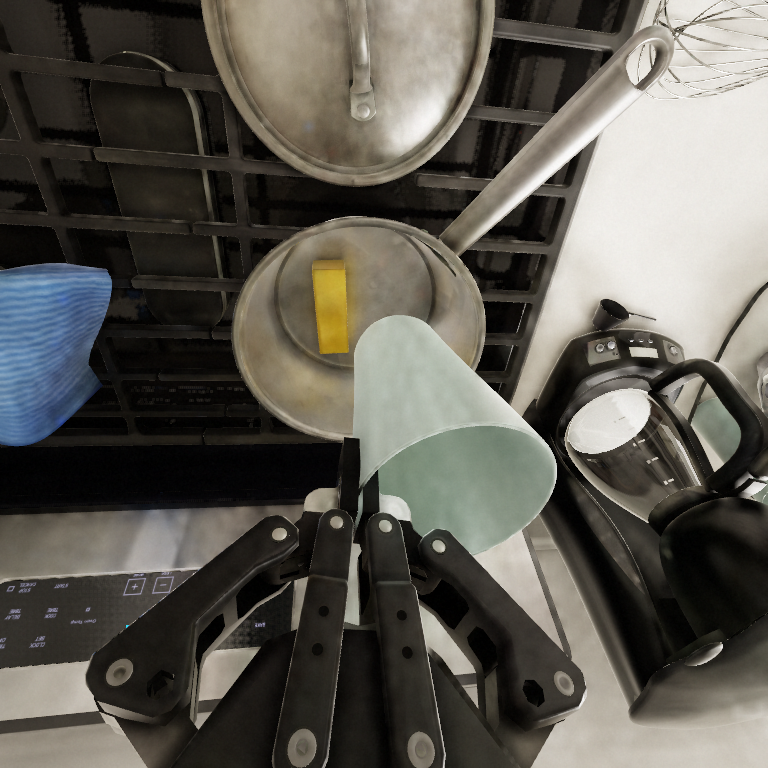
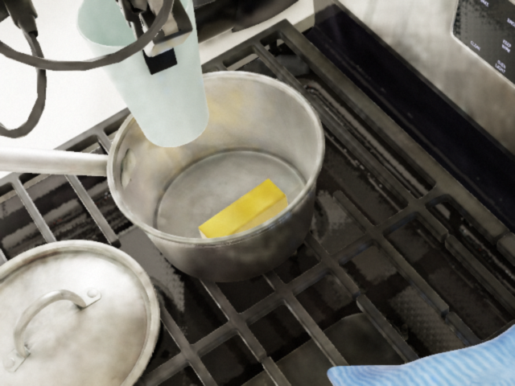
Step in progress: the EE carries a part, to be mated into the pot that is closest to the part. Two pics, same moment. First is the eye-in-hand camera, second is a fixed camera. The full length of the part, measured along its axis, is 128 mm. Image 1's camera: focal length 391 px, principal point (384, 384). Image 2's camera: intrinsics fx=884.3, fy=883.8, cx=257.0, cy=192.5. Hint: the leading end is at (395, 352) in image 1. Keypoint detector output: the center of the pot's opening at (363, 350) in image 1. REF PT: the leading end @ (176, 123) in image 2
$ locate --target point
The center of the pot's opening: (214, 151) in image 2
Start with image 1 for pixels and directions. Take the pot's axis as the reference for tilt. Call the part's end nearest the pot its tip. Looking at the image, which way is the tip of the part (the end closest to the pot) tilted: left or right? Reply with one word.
left

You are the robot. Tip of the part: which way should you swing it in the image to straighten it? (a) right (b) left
a

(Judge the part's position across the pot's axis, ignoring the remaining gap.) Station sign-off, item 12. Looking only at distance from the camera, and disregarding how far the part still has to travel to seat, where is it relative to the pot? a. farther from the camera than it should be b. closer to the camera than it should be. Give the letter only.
b

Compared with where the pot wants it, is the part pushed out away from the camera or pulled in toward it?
Pulled in

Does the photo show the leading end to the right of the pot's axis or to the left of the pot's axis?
right

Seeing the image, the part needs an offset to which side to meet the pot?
The left

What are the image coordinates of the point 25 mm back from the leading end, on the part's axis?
(403, 371)

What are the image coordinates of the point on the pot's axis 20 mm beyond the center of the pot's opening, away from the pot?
(364, 364)

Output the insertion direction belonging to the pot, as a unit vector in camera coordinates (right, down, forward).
[-0.11, -0.57, 0.81]

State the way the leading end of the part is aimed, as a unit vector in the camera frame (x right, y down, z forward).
[-0.17, -0.56, 0.81]

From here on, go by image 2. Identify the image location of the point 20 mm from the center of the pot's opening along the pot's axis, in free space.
(210, 136)

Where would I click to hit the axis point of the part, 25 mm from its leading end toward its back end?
(169, 103)

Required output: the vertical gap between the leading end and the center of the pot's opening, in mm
34

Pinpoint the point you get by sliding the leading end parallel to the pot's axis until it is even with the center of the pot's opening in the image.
(185, 148)

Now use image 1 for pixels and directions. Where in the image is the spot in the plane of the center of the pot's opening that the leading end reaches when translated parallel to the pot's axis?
(389, 329)

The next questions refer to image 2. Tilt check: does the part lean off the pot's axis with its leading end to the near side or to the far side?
near side
